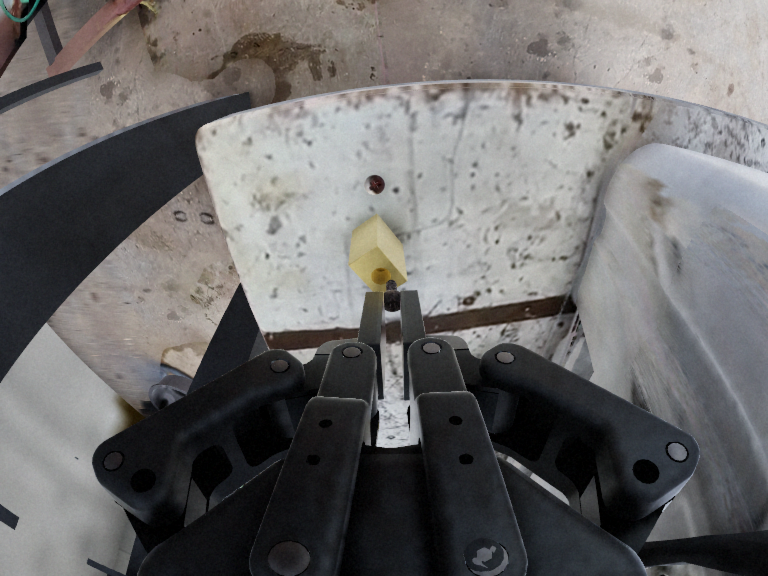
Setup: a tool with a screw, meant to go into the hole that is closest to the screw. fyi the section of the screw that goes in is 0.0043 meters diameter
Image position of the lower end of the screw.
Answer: (390, 280)
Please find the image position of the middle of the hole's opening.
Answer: (380, 276)
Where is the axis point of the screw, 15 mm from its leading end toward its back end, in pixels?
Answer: (392, 301)
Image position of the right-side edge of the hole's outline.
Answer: (391, 275)
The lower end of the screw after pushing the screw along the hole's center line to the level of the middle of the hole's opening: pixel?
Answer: (390, 278)
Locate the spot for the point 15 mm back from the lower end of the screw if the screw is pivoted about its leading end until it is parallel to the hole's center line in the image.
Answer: (392, 303)
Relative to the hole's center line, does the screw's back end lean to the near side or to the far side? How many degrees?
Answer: Near side, 3 deg
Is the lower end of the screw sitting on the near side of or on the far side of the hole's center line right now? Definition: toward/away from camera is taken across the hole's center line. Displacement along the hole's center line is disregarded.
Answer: Far side
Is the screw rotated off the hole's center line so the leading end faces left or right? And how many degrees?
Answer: 0 deg
